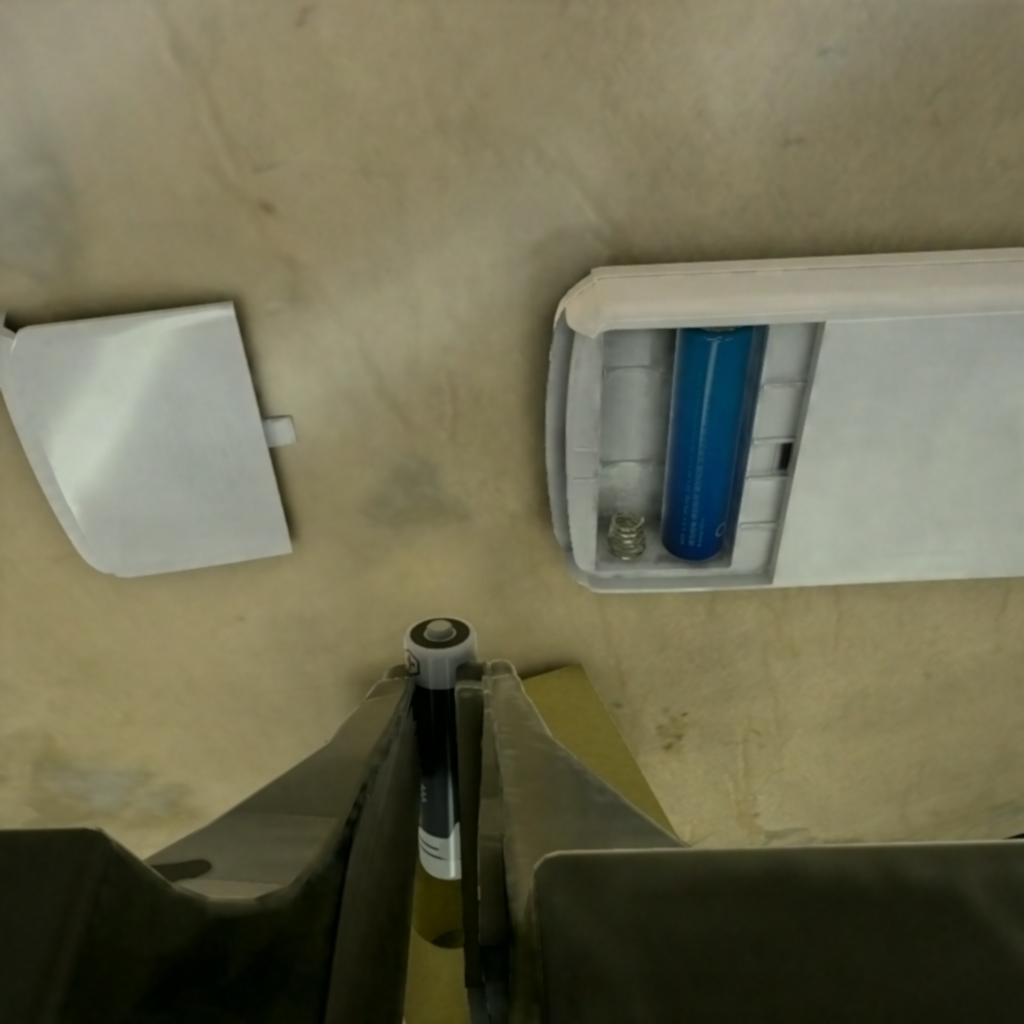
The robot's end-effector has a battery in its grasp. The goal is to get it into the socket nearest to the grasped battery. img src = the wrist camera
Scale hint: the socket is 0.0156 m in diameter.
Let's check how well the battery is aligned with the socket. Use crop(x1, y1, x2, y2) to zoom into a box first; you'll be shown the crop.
crop(310, 604, 730, 1024)
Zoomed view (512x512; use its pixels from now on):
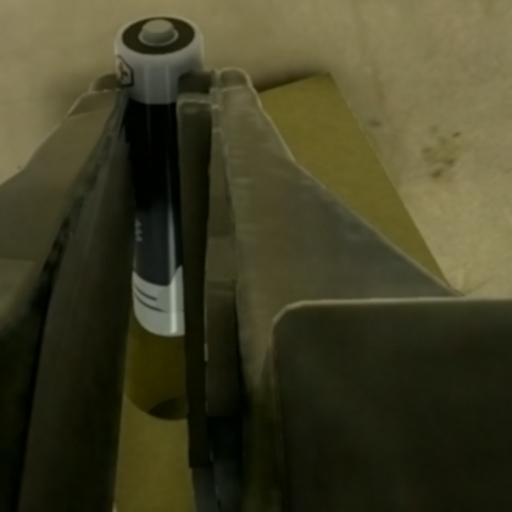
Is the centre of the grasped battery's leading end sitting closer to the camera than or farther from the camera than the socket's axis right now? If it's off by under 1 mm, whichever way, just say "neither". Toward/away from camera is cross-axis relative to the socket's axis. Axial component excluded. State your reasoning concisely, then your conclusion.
Leading end at (174, 309), socket at (176, 362)
Gap along the axis ≈ 5.2 mm
Pushed straight in, it lands at (175, 329)
Its miss has a component of 32.6 px farther from the camera
Scale that way ≈ 7.03 px/mm
Offset = 32.6 / 7.03 = 4.6 mm
Answer: farther
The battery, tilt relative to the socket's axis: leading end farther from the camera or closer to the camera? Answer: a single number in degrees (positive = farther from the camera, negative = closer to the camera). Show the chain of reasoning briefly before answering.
If it were straight, the battery would be seen about 29° from end-on
It's seen about 47° from end-on
Its tail end leans 47 - 29 = 18° farther from the camera, so its leading end points closer to the camera
Answer: -18
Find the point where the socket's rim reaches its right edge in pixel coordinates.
(234, 355)
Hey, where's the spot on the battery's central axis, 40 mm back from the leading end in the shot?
(159, 51)
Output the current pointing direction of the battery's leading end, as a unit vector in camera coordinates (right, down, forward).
[0.02, 0.91, 0.41]
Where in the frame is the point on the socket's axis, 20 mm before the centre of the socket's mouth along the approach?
(170, 282)
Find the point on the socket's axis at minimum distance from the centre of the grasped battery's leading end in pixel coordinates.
(174, 342)
